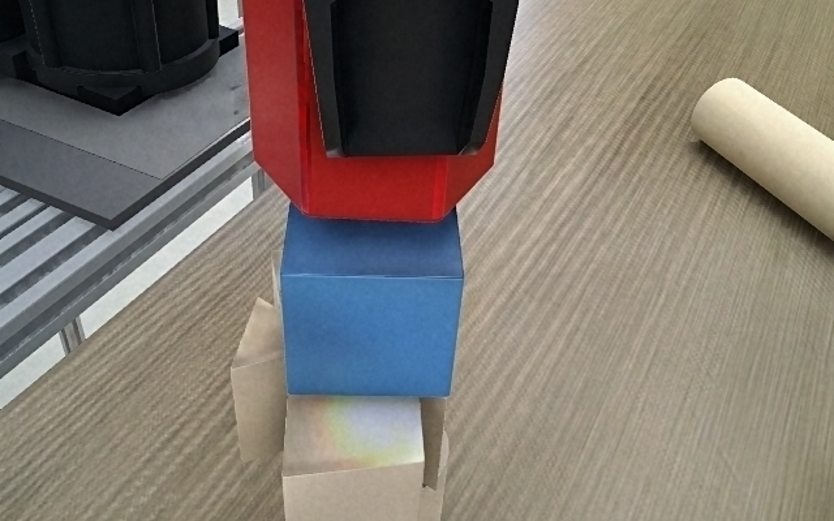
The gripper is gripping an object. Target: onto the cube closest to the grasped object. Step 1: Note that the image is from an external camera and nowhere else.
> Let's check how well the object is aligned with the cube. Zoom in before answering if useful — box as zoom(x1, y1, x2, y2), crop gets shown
zoom(220, 0, 560, 340)
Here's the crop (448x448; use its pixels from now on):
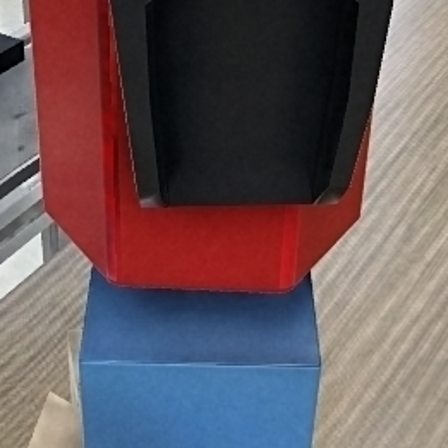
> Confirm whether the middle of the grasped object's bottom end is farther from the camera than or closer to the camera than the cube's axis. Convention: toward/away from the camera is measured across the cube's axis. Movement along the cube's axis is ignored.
farther
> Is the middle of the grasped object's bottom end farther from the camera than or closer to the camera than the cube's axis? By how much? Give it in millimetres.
farther, 13 mm
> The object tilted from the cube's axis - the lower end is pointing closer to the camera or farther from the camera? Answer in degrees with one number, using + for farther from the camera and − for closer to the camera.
-3.3
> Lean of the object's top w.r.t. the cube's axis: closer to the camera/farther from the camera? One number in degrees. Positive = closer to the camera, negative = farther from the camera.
-3.3
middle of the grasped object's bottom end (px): x=202, y=215
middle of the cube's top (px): x=201, y=292
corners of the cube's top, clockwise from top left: x=95, y=226, x=308, y=232, x=324, y=368, x=75, y=362
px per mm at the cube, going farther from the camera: 4.5
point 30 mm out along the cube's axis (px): x=208, y=88
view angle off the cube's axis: 52.8°
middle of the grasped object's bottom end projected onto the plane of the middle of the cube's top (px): x=202, y=238
